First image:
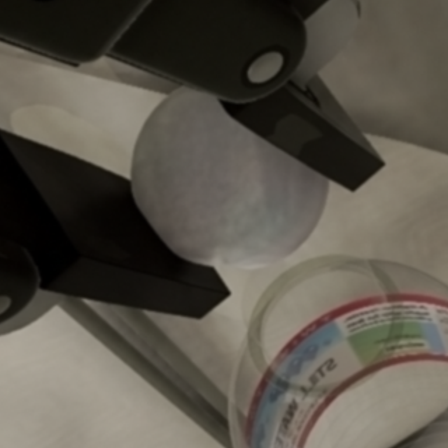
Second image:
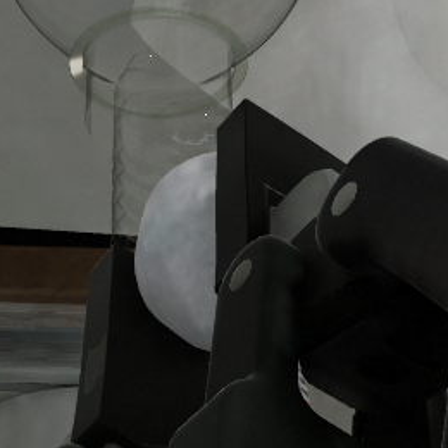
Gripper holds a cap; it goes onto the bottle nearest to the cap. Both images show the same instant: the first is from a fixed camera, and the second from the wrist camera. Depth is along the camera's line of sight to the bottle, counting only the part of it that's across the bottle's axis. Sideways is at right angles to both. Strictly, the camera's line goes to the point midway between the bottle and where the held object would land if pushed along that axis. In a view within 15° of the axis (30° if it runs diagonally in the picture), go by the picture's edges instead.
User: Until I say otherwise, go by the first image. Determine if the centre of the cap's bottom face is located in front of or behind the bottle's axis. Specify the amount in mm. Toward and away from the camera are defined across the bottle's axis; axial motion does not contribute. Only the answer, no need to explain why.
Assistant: Behind, 14.9 mm
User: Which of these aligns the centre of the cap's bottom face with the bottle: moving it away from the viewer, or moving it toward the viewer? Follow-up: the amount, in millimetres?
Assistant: Toward, 14.9 mm
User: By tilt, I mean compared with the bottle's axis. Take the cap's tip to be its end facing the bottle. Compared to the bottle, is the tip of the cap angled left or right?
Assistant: Right.
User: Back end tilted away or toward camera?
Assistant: toward
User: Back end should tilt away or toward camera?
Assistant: away
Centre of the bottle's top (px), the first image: (306, 292)
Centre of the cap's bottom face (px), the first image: (245, 180)
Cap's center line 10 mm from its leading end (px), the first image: (216, 171)
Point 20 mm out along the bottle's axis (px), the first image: (264, 223)
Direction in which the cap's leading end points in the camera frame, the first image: [0.23, 0.00, 0.97]
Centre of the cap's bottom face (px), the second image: (236, 234)
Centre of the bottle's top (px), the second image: (159, 121)
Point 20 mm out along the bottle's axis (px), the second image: (160, 237)
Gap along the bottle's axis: 13.8 mm
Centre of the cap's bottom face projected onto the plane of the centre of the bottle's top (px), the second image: (232, 157)
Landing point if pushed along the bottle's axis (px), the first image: (274, 228)
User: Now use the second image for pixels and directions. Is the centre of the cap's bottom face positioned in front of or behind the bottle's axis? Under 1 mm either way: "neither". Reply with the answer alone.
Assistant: Behind
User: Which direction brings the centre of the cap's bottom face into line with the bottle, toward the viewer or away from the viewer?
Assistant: Toward
